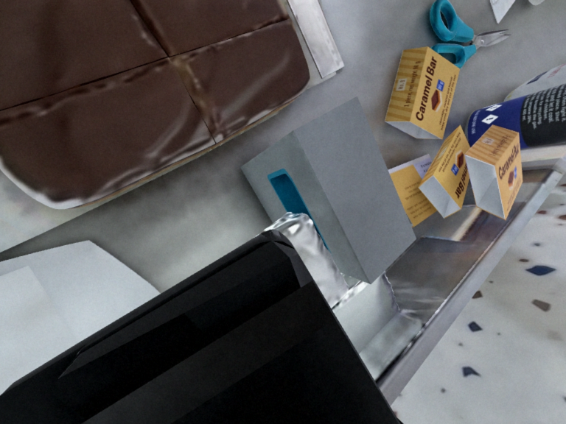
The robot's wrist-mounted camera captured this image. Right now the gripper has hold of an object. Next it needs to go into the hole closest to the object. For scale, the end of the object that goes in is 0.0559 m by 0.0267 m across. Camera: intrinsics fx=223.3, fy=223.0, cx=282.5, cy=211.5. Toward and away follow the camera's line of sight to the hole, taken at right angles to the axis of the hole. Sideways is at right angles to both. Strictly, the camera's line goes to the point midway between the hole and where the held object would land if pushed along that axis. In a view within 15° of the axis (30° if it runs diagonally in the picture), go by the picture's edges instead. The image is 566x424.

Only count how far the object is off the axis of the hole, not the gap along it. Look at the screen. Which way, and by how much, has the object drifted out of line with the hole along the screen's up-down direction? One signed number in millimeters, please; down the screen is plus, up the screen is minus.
+25.0 mm

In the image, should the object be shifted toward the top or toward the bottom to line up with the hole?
Toward the top

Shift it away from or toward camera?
Away

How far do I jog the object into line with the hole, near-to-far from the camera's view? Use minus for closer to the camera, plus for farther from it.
+7.5 mm

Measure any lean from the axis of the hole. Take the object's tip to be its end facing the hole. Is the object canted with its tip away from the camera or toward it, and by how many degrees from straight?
Tip toward the camera, 2°

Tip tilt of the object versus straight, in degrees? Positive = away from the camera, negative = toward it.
-2°

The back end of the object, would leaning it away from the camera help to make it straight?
No
